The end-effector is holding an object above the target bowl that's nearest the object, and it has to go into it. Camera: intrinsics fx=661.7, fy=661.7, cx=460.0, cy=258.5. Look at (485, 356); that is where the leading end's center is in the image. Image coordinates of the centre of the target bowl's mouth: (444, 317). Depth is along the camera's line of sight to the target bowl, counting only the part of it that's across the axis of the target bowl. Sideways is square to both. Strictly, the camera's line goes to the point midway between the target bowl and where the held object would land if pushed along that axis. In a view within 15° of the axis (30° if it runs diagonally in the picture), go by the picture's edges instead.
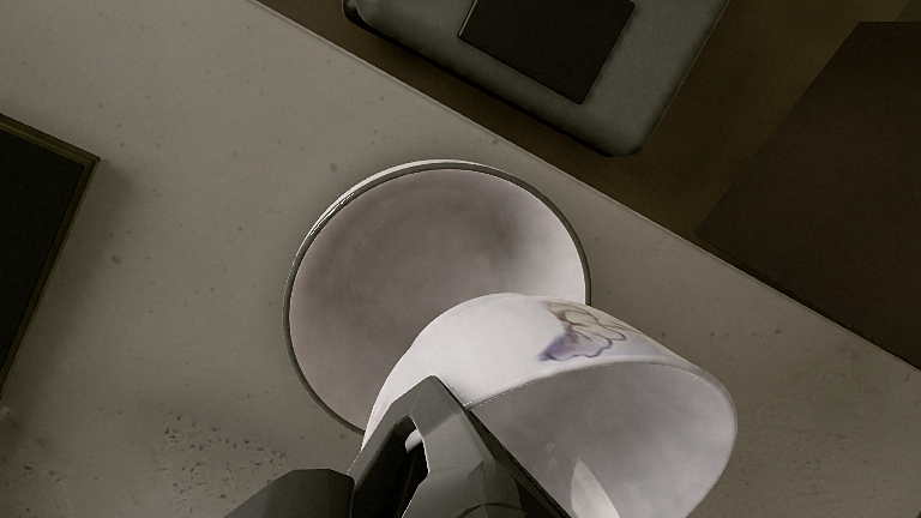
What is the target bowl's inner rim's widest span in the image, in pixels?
303
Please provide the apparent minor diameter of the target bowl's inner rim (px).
269
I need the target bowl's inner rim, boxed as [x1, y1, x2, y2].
[289, 170, 586, 445]
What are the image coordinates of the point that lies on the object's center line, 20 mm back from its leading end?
(504, 400)
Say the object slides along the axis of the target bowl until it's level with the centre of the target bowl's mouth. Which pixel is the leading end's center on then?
(477, 340)
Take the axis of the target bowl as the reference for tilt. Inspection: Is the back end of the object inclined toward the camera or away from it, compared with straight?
The back end is inclined 18° away from the camera.
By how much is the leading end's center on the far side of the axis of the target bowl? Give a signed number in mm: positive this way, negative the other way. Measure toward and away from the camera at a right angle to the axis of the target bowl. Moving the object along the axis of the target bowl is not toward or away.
13.7
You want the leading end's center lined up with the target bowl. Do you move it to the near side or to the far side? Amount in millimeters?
13.7 mm to the near side
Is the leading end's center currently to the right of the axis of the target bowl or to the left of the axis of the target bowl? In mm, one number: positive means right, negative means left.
7.6
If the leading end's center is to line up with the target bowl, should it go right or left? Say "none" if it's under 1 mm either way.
Left
